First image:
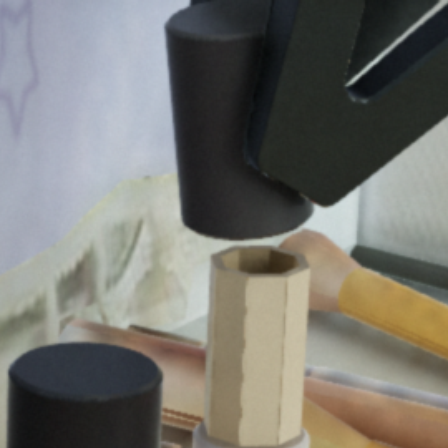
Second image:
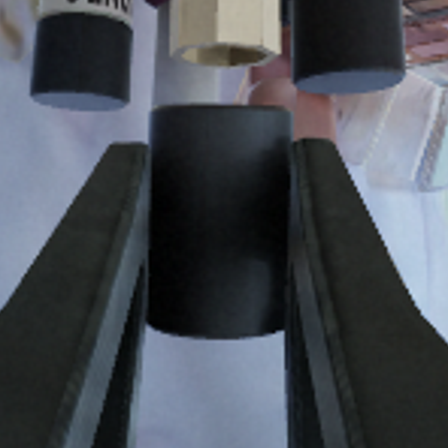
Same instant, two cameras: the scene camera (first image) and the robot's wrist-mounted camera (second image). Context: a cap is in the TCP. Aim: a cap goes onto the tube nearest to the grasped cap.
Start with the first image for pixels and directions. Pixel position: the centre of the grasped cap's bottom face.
(248, 217)
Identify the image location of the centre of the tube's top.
(260, 261)
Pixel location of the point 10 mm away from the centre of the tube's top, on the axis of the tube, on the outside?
(264, 193)
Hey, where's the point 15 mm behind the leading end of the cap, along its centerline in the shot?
(240, 115)
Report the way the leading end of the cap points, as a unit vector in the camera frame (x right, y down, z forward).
[0.07, 0.92, 0.39]
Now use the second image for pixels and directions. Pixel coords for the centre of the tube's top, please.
(224, 56)
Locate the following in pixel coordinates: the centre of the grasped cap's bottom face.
(221, 108)
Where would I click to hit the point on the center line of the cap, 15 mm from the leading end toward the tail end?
(219, 221)
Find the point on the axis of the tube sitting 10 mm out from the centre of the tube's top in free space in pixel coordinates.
(224, 131)
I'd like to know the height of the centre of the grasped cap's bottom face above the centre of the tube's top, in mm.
6
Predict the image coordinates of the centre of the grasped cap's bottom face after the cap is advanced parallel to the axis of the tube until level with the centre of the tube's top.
(221, 60)
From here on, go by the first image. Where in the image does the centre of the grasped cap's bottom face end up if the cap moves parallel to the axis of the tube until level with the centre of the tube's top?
(246, 261)
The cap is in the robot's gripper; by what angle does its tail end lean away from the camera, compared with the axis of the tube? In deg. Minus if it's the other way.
-3
